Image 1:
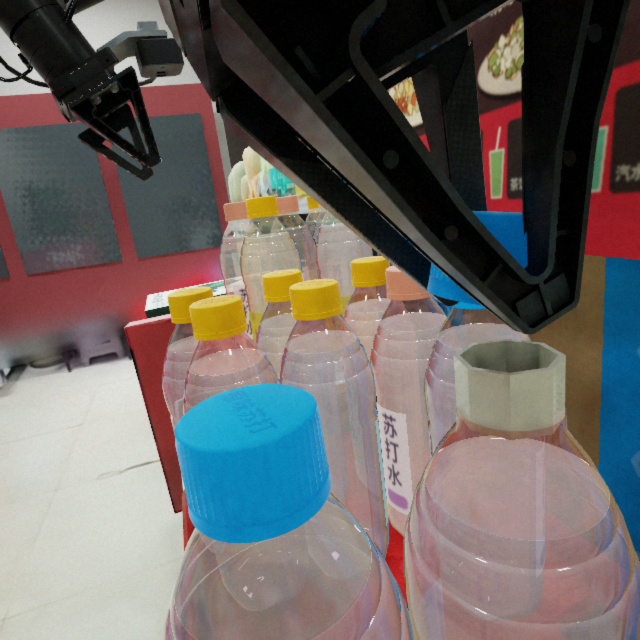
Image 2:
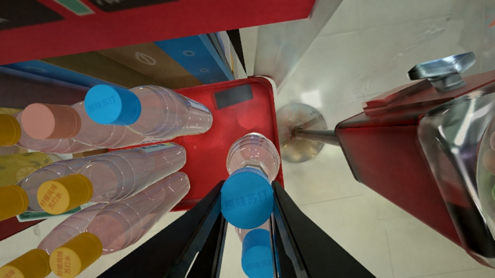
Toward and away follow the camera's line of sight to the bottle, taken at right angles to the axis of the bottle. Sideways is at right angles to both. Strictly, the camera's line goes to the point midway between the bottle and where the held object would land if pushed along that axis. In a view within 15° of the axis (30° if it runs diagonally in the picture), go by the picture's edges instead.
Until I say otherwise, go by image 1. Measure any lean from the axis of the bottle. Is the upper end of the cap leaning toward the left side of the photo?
No
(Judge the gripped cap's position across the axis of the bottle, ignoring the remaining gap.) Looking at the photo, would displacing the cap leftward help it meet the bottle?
No
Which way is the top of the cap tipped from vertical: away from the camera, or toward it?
away
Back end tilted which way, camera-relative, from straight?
Away from the camera.
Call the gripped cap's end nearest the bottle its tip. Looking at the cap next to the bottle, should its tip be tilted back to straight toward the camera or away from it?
Its tip should be tilted back away from the camera.
